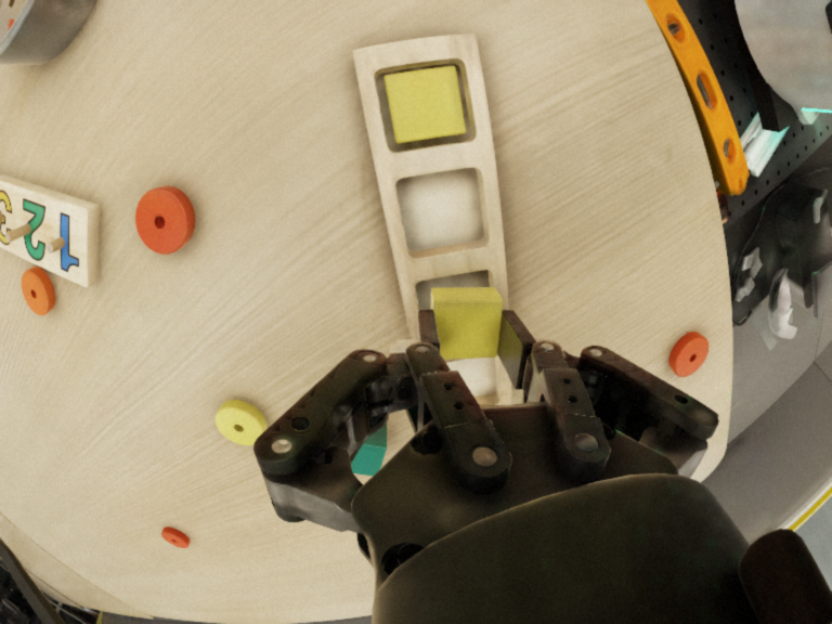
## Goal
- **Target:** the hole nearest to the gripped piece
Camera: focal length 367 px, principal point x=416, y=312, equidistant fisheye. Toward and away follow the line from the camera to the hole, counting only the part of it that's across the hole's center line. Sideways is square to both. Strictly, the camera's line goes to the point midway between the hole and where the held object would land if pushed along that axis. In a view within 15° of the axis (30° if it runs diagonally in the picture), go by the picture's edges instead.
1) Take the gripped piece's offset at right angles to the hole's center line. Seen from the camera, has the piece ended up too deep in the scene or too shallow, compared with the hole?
Too deep
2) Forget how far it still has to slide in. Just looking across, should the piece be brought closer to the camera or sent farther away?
closer
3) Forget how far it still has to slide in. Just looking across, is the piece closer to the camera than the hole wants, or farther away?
farther away
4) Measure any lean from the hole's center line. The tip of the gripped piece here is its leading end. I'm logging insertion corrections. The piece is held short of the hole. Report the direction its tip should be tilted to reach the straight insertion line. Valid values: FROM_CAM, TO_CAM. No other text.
TO_CAM
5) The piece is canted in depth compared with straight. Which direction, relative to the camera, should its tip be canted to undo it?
Toward the camera
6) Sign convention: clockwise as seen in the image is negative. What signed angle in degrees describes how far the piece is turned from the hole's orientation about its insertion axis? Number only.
-10.1
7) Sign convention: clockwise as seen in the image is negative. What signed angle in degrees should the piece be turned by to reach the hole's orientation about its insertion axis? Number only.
10.1
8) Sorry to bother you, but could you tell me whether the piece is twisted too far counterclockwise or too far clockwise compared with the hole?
Clockwise
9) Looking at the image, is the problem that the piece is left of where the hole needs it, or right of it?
It's right of it.
